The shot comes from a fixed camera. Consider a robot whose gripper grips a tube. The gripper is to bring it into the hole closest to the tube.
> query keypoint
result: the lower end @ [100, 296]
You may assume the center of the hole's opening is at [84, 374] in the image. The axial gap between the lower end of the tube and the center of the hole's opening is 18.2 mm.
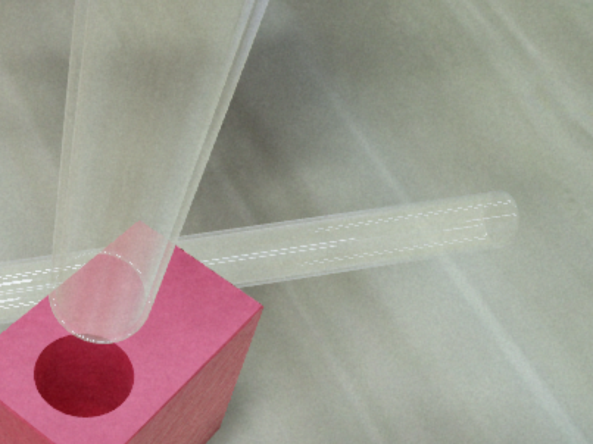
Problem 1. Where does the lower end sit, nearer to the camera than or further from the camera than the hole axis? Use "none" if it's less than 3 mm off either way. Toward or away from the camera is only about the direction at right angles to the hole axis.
none

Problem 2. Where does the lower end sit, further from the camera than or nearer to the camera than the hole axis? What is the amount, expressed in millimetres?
Further, 2 mm

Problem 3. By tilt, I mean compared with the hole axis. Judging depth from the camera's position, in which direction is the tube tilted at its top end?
Toward the camera's position

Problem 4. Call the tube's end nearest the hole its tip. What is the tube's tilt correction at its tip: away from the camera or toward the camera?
The tip needs 16° toward the camera.

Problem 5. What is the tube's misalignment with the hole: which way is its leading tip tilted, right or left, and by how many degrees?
Left, 3 degrees
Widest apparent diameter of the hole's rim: 100 px
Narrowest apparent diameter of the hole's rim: 83 px
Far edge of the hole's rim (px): [87, 333]
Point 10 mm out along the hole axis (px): [87, 338]
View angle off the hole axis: 33°
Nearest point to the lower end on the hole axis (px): [89, 305]
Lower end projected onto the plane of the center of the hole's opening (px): [94, 365]
